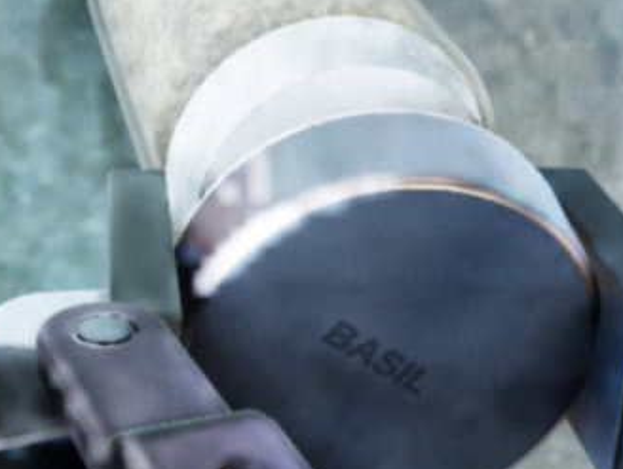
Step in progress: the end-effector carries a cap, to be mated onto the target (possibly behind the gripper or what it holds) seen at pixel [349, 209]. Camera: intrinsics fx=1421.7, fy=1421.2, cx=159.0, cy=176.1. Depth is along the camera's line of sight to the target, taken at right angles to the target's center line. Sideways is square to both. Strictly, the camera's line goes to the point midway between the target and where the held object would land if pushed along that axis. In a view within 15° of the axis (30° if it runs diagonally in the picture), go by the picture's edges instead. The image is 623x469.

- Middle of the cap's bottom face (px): (366, 283)
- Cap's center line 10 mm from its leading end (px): (386, 339)
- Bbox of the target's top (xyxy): [183, 57, 509, 345]
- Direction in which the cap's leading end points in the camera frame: [-0.09, -0.51, 0.85]
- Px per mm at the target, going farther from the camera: 6.9
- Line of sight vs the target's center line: 35.3 degrees
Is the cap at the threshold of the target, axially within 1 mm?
No
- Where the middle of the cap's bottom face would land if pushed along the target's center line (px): (330, 215)
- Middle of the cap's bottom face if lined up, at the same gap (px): (386, 276)
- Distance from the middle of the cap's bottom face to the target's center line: 2 mm
